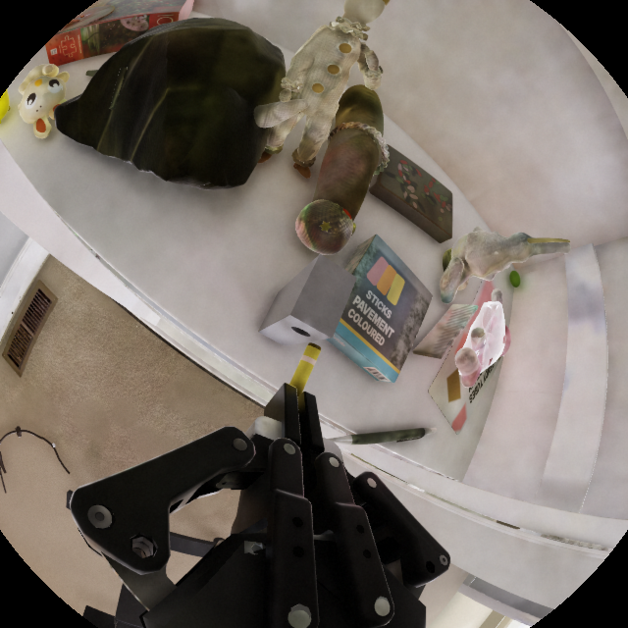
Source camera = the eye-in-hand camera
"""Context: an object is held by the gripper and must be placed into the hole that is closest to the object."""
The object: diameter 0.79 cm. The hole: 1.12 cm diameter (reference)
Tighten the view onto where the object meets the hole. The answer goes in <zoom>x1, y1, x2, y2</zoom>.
<zoom>250, 310, 350, 410</zoom>
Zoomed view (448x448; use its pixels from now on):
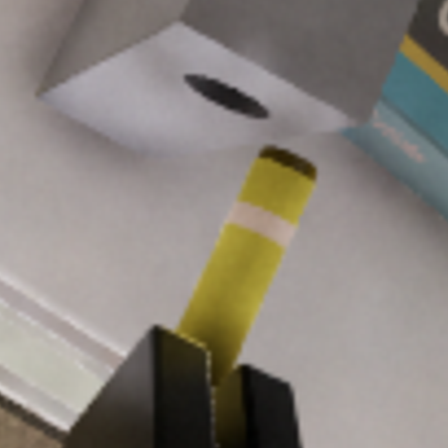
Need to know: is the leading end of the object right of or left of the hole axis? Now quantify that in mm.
10.0 mm right
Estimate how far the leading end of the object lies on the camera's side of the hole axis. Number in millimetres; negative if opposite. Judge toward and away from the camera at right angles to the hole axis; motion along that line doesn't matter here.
-2.8
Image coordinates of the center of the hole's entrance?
x=226, y=97
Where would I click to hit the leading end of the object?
x=291, y=158
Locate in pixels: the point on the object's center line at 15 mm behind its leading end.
x=239, y=271
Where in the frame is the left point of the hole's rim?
x=183, y=77
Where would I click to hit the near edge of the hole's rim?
x=230, y=85
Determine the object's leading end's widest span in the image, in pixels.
62
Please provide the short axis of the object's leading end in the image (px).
13
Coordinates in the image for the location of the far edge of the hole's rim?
x=223, y=107
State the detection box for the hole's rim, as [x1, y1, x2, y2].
[184, 74, 270, 118]
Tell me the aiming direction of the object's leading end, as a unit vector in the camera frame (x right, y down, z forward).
[0.40, -0.86, 0.31]
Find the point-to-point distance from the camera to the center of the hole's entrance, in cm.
13.9 cm
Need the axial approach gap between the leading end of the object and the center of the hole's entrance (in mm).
2.9
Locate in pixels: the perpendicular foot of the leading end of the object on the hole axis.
x=216, y=118
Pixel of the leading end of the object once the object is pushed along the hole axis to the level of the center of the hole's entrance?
x=300, y=136
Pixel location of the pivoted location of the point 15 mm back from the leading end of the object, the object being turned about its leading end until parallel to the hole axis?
x=240, y=271
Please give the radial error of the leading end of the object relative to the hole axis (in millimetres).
10.3
